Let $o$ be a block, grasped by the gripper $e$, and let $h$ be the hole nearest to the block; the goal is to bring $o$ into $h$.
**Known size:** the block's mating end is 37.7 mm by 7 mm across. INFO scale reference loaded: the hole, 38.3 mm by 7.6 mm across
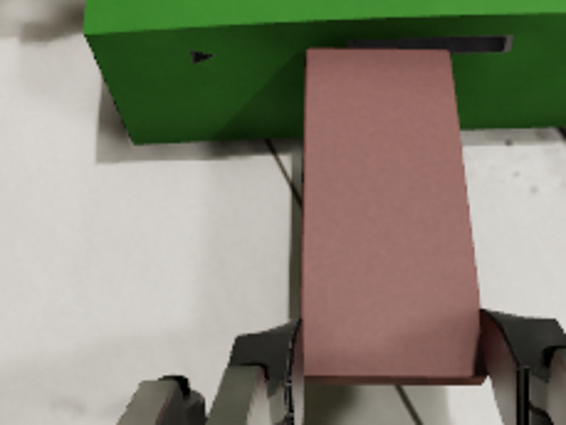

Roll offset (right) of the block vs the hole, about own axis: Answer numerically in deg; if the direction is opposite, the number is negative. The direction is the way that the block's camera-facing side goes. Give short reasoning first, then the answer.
Across its leading end, its midline runs from (305, 54) to (447, 56)
Matched to the hole, that would run from (305, 58) to (448, 52)
So it's rolled about 6° right
Answer: 6
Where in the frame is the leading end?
(377, 55)
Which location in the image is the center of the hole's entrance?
(430, 46)
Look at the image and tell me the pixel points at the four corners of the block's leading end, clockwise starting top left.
(305, 46), (449, 48), (445, 64), (304, 61)
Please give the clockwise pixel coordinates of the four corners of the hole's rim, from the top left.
(353, 40), (506, 35), (503, 51), (354, 56)
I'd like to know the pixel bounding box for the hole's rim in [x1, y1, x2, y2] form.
[353, 35, 506, 56]
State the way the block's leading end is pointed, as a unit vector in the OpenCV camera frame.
[-0.03, -0.91, 0.40]
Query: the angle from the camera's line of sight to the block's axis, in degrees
57
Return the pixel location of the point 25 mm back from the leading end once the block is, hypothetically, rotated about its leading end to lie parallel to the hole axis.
(381, 143)
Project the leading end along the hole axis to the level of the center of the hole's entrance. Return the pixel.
(376, 49)
